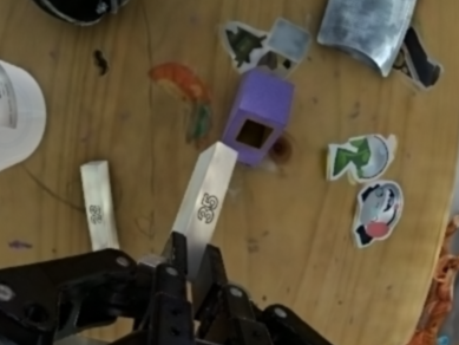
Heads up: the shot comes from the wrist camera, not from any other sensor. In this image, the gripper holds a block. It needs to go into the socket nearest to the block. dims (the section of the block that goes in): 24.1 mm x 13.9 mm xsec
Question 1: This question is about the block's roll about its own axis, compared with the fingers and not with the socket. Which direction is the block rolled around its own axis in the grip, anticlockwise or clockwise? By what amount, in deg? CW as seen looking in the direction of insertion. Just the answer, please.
clockwise, 8 degrees

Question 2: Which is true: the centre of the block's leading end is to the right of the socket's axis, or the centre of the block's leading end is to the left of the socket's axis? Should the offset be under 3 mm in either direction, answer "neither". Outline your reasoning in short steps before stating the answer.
Leading end at (218, 153), socket at (253, 134)
Gap along the axis ≈ 23.5 mm
Pushed straight in, it lands at (229, 120)
Its miss has a component of 27.6 px to the left
Scale that way ≈ 1.61 px/mm
Offset = 27.6 / 1.61 = 17.1 mm
Final answer: left

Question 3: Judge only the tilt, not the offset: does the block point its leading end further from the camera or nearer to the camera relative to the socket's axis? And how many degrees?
nearer, 1 degree

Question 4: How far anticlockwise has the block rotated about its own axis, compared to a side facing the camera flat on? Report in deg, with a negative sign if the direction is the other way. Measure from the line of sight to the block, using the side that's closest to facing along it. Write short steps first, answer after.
Across its leading end, its midline runs from (208, 147) to (228, 158)
Square to the camera, that would run from (207, 149) to (230, 156)
So it's rolled about 20° clockwise
Final answer: -20

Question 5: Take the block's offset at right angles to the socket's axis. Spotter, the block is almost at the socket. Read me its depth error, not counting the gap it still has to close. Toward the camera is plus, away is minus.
+7.5 mm

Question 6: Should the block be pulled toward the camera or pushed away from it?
pushed

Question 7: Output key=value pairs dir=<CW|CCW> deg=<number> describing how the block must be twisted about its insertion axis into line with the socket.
dir=CCW deg=16

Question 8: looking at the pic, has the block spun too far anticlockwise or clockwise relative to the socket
clockwise
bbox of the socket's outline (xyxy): [235, 118, 274, 149]
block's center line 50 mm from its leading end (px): (190, 233)
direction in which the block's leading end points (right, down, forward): [0.28, -0.80, 0.53]
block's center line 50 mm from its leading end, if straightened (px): (192, 234)
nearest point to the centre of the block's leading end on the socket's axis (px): (244, 167)
